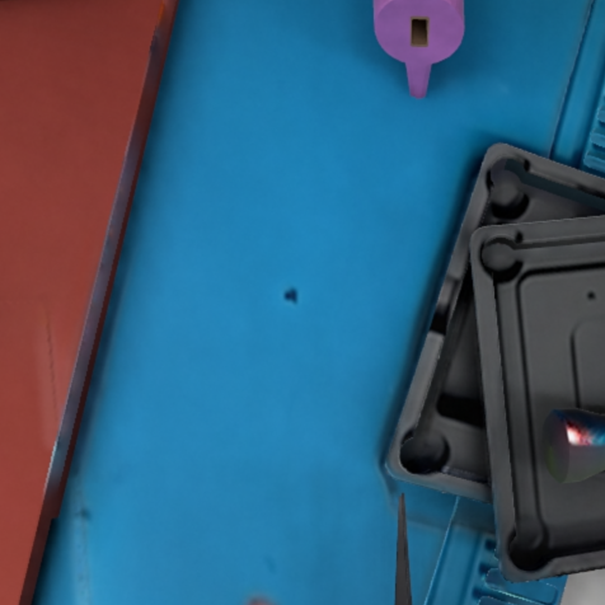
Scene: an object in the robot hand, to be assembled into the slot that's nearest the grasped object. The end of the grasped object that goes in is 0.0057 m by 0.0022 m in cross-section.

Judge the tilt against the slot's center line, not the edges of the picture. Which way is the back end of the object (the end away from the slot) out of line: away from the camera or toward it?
Away from the camera
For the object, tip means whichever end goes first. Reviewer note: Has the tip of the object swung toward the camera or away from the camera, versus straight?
The tip has swung 4° toward the camera.
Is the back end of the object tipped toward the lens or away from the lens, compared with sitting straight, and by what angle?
Away from the lens, 4°
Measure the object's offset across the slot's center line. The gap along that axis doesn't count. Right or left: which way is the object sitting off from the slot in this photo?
left
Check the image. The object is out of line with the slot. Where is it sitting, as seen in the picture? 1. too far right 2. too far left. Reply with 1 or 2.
2
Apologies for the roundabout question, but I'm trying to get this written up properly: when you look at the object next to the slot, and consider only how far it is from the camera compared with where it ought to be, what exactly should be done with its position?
Move it closer to the camera
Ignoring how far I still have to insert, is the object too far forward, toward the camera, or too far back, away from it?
It's too far back.
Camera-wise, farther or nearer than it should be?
Farther
